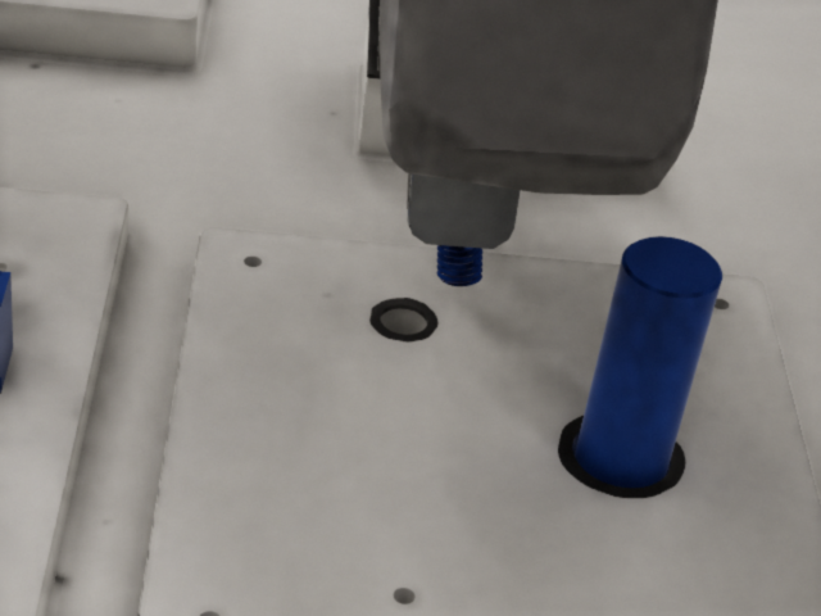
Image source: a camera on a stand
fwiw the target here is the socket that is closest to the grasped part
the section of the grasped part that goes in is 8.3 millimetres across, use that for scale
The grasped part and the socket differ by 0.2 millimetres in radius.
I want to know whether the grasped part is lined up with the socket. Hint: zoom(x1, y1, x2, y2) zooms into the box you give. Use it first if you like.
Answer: zoom(310, 140, 570, 400)
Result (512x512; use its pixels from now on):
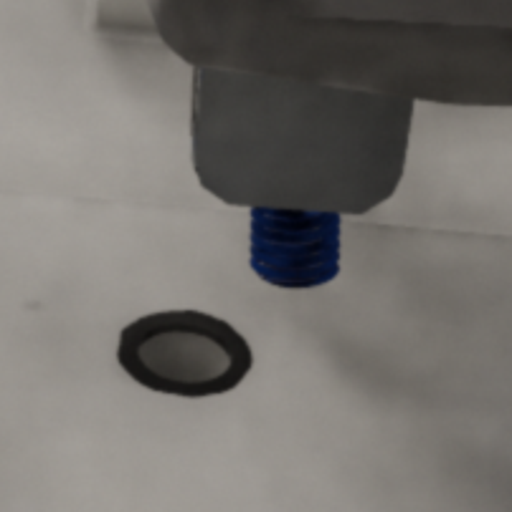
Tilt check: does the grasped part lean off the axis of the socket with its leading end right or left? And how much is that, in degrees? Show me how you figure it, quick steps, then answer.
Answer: Leading end at x=294, y=267
10 mm back along its center line: x=294, y=171
If it were straight, that would be at x=308, y=179
The difference has a component of 14.9 px left
At about 11.05 px/mm, that's 14.9 / 11.05 = 1.3 mm
Its back end leans asin(1.3 / 10) = 7° that way, so its leading end points right
Answer: 7 degrees right
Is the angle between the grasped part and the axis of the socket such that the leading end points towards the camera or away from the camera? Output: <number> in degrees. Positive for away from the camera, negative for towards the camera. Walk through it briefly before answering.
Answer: If it were straight, the grasped part would be seen about 54° from end-on
It's seen about 61° from end-on
Its back end leans 61 - 54 = 7° away from the camera, so its leading end points towards the camera
Answer: -7
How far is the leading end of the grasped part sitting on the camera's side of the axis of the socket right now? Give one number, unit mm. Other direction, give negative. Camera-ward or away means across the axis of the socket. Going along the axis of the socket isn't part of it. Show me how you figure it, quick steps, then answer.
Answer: Leading end at x=294, y=267, socket at x=184, y=353
Gap along the axis ≈ 10.1 mm
Pushed straight in, it lands at x=280, y=352
Its miss has a component of 14.1 px away from the camera
Scale that way ≈ 6.51 px/mm
Offset = 14.1 / 6.51 = 2.2 mm
Answer: -2.2
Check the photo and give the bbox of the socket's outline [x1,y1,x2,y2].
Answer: [137, 324, 231, 382]
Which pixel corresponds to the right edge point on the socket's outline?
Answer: x=231, y=359
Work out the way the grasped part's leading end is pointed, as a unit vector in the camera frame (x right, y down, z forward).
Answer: [0.01, 0.87, 0.50]
